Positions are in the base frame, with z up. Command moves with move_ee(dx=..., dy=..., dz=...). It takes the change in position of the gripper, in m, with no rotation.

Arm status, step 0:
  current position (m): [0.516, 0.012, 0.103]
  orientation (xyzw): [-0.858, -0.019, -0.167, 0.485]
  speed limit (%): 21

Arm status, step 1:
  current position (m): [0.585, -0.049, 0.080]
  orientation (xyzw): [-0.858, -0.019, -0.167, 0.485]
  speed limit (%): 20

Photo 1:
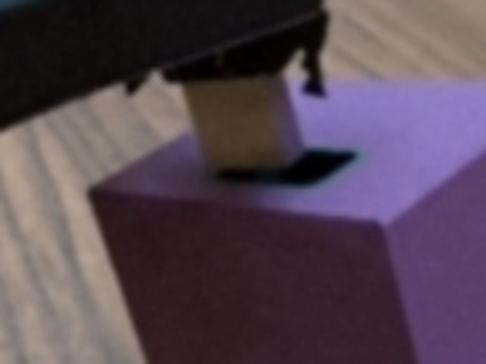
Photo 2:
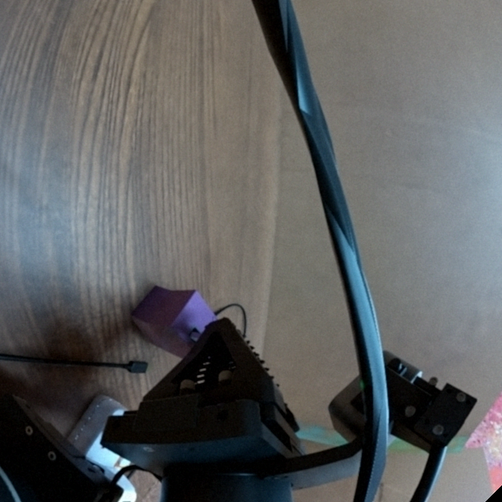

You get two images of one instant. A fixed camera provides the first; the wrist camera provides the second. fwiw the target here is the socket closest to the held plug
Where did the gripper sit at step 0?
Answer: [0.516, 0.012, 0.103]

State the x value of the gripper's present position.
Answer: 0.585

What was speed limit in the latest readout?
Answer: 20%
